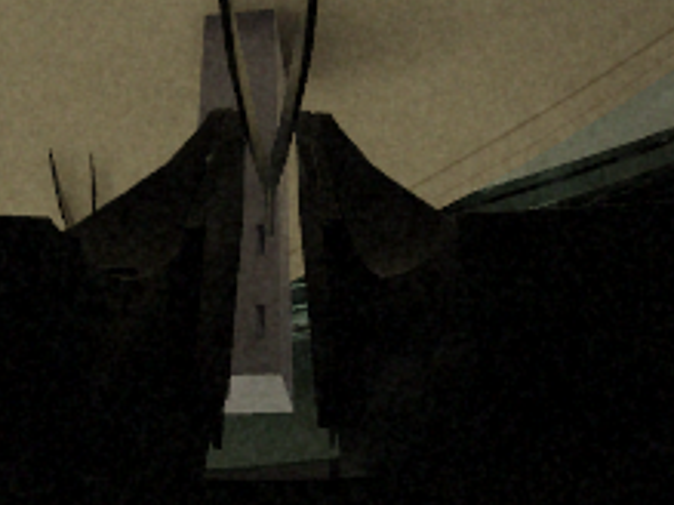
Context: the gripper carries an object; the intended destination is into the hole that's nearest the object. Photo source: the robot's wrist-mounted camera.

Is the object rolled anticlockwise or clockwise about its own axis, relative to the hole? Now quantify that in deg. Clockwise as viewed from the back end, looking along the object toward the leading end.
0.3° anticlockwise

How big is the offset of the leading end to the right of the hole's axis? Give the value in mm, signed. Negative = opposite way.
3

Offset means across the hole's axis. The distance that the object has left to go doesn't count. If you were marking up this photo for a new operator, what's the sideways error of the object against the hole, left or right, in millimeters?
Right, 3 mm

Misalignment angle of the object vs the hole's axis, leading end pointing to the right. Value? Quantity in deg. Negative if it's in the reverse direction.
-3.6

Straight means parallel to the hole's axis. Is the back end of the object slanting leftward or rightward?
It slants rightward.

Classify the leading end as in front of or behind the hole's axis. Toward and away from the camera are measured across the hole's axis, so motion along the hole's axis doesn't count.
In front

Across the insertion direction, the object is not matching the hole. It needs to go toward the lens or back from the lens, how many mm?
Back from the lens, 2 mm.

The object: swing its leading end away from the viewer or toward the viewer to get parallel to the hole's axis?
Toward

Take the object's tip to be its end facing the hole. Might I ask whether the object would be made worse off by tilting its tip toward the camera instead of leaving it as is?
No
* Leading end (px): (269, 226)
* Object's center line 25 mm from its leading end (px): (269, 192)
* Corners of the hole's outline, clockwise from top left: (254, 224), (264, 223), (265, 255), (254, 256)
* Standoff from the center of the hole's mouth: 10 mm
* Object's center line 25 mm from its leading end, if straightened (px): (257, 174)
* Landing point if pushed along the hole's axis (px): (273, 244)
